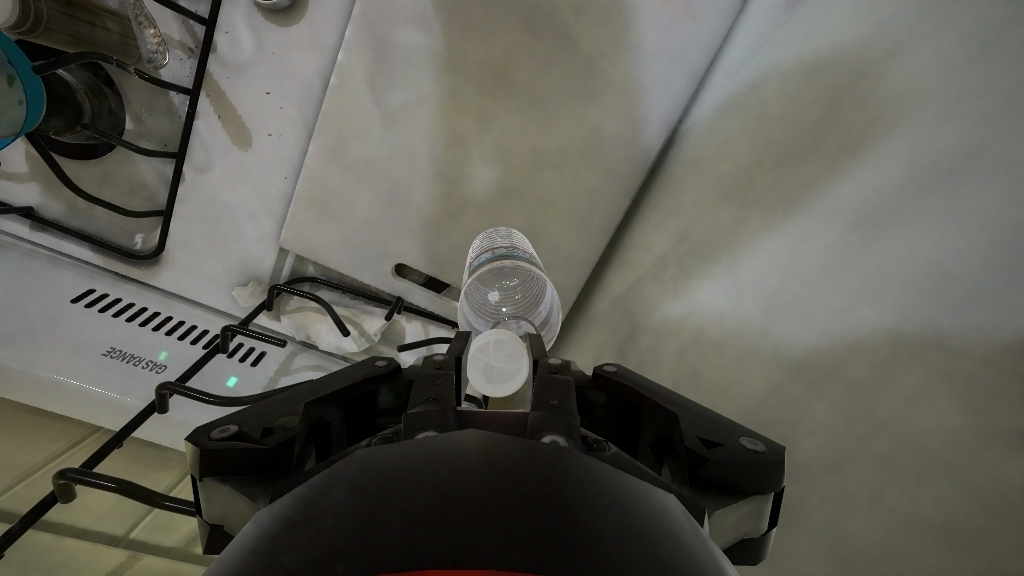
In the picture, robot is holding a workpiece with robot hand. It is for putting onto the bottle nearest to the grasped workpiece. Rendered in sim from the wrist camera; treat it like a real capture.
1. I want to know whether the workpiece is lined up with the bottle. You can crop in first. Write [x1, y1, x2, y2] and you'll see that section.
[430, 260, 580, 410]
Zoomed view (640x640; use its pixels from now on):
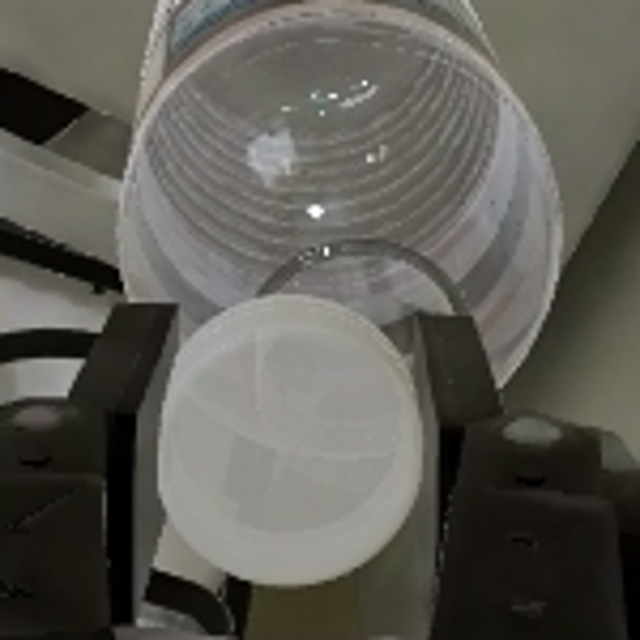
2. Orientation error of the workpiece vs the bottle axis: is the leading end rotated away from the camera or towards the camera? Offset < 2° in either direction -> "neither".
away
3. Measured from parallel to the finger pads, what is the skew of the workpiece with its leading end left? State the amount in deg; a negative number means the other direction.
2
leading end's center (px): (288, 422)
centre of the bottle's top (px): (359, 350)
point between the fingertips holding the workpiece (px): (292, 397)
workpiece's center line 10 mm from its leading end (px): (289, 451)
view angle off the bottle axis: 27°
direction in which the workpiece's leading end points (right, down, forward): [-0.05, -0.11, 0.99]
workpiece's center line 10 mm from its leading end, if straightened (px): (290, 470)
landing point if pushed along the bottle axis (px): (284, 353)
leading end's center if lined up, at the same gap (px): (370, 419)
